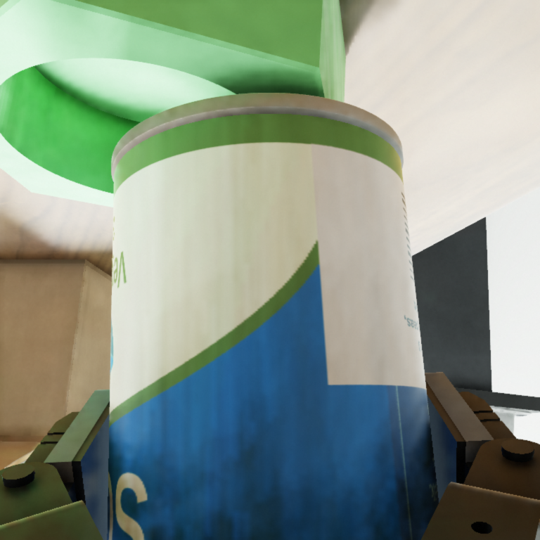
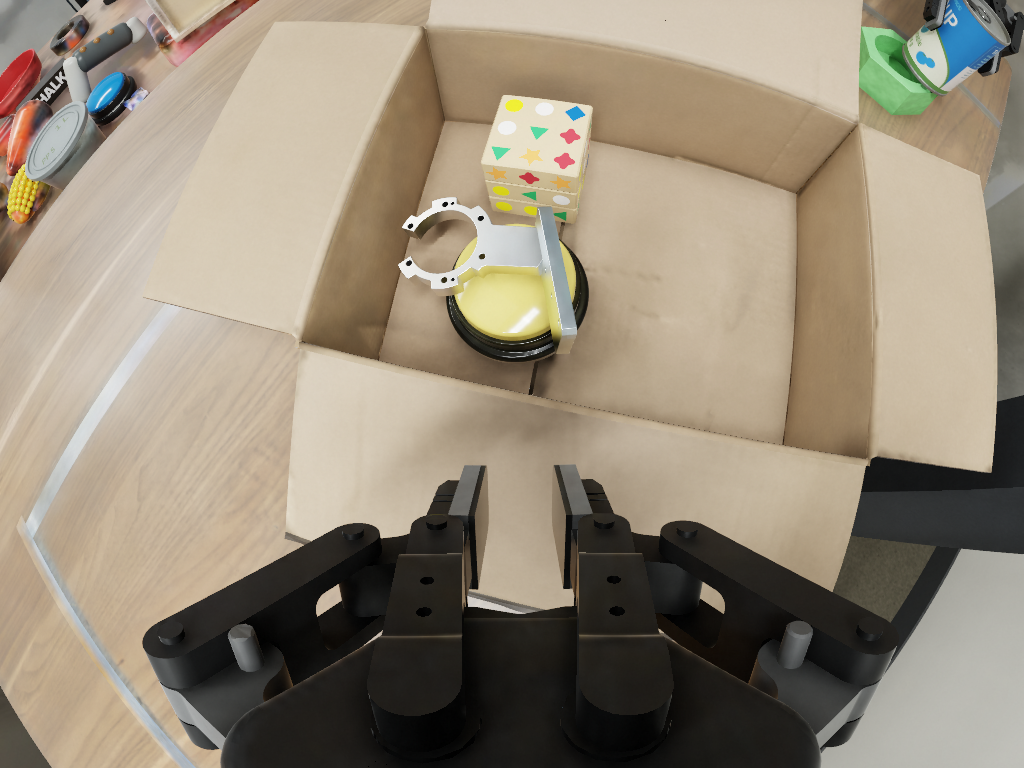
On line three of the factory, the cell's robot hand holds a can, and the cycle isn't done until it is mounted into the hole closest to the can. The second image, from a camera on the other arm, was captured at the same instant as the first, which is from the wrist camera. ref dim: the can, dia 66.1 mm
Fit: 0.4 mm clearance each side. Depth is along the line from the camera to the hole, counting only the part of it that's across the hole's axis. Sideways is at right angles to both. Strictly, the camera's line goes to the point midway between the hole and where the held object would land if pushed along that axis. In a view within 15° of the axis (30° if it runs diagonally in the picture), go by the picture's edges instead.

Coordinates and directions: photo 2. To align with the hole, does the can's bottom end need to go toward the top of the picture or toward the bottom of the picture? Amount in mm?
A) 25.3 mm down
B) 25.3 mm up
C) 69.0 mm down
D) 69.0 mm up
B
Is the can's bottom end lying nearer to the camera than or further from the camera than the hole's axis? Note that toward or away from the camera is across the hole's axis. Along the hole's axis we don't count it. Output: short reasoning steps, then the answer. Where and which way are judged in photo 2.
Photo 2: leading end at (925, 69), hole at (901, 58)
Photo 1: leading end at (257, 168), hole at (142, 145)
Let g be the gap along the axis, d the offset away from photo 2's camera, and s the offset downward in photo 2
s ≈ 25.3 mm
In photo 2 it looks 8.8 mm out along the axis: 0.89 g + 0.46 d - 0.01 s = 8.8
In photo 1 it looks 0.6 mm out along the axis: 0.89 g - 0.45 d + 0.06 s = 0.6
Solving: g = 4.5 mm, d = 11.0 mm
=> Further
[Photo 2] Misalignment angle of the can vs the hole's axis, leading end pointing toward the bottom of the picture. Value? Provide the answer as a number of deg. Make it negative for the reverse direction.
-7
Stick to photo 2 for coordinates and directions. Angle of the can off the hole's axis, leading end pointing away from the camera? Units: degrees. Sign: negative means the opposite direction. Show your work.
If it were straight, the can would be seen about 64° from end-on
It's seen about 65° from end-on
Its rear end leans 65 - 64 = 1° further from the camera, so its leading end points nearer to the camera
=> -1
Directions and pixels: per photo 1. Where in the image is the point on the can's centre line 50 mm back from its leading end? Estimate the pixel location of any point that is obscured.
(267, 385)
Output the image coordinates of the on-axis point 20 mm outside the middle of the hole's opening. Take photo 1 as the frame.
(131, 223)
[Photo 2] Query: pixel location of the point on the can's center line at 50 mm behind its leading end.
(954, 43)
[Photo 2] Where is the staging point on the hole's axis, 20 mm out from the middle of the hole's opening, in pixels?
(911, 46)
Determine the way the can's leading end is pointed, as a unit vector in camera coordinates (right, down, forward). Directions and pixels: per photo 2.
[-0.05, 0.11, 0.99]
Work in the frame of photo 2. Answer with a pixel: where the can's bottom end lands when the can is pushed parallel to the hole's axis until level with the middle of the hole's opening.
(923, 72)
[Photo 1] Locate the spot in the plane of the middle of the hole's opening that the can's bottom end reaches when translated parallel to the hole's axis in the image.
(259, 150)
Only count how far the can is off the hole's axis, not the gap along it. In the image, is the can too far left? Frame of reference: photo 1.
No
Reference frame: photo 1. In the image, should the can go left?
Yes
